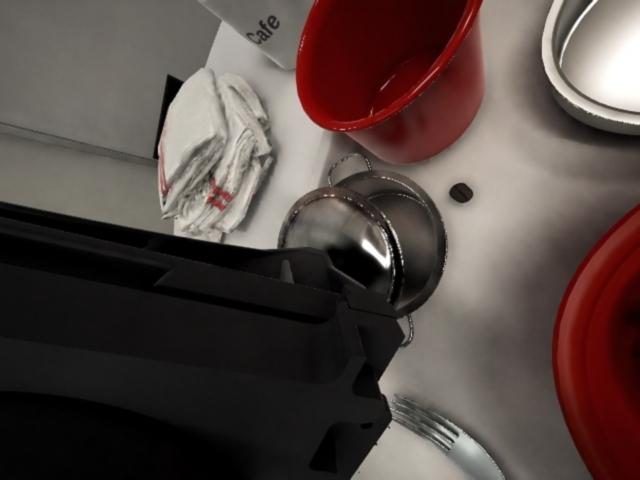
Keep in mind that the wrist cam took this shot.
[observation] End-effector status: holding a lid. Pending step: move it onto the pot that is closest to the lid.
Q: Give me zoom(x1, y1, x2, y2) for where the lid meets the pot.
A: zoom(170, 70, 520, 420)
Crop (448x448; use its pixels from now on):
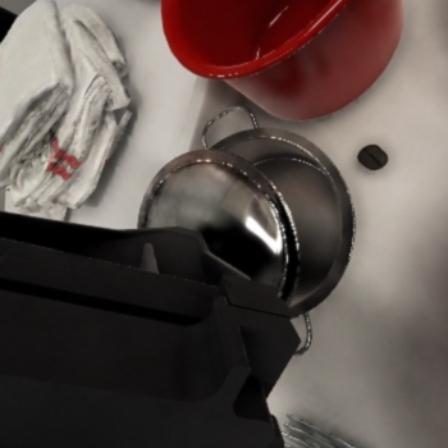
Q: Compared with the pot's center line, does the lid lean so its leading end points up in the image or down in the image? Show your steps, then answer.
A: Leading end at (203, 246)
10 mm back along its center line: (191, 250)
If it were straight, that would be at (191, 248)
The difference has a component of 2.4 px down in the image
At about 2.09 px/mm, that's 2.4 / 2.09 = 1.1 mm
Its back end leans asin(1.1 / 10) = 6° that way, so its leading end points up in the image
Answer: up
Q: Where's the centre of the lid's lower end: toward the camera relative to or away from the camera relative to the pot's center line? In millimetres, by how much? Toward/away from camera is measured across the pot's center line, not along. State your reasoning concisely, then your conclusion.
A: Leading end at (203, 246), pot at (246, 225)
Gap along the axis ≈ 15.3 mm
Pushed straight on, it lands at (220, 245)
Its miss has a component of 27.2 px away from the camera
Scale that way ≈ 1.63 px/mm
Offset = 27.2 / 1.63 = 16.7 mm
Answer: away, 16.7 mm
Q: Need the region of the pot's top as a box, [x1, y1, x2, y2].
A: [175, 127, 354, 322]
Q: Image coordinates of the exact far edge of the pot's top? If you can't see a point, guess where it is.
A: (174, 231)
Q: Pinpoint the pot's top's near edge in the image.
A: (355, 215)
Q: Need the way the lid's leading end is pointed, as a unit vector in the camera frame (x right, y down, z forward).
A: [0.60, -0.10, 0.79]
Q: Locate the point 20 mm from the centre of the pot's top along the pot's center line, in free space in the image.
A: (225, 225)
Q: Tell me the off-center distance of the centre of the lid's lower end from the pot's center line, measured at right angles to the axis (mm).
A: 19.3 mm
